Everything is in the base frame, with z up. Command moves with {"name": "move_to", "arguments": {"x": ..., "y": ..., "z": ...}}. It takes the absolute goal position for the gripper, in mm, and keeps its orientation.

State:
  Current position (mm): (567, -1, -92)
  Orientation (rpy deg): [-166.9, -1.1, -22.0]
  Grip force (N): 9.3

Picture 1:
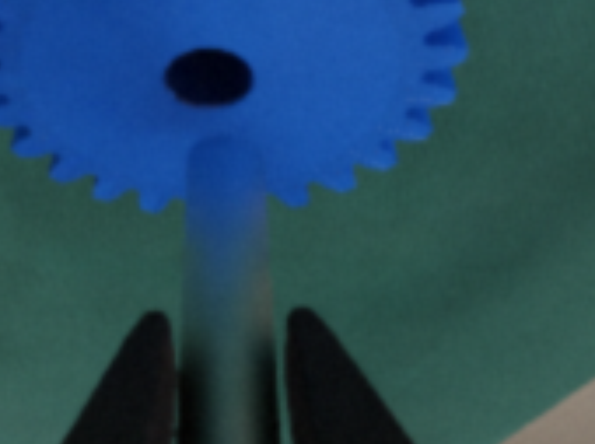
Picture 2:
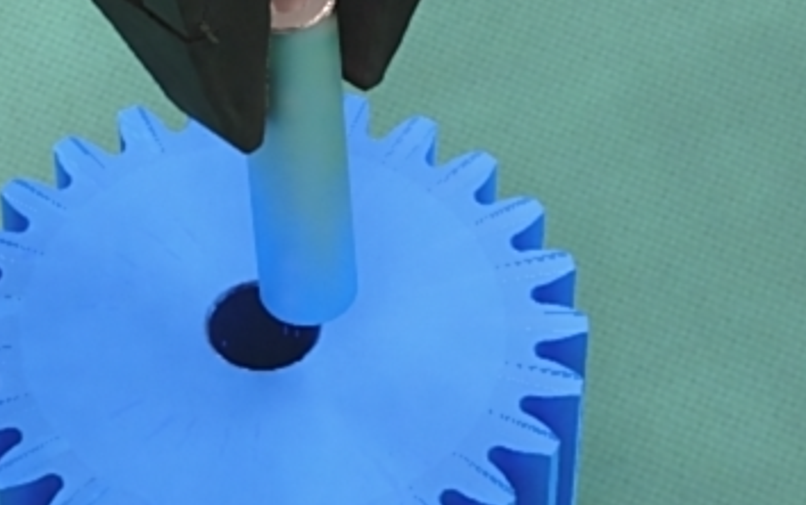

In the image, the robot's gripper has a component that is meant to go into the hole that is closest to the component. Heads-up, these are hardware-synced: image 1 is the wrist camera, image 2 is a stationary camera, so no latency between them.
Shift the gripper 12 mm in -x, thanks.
{"name": "move_to", "arguments": {"x": 555, "y": -1, "z": -92}}
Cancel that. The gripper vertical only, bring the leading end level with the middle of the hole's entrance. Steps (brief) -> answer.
Now at (567, -1, -92)
Move by (0, 0, -11)
x: 567 + 0 = 567
y: -1 + 0 = -1
z: -92 - 11 = -103
Answer: {"name": "move_to", "arguments": {"x": 567, "y": -1, "z": -103}}
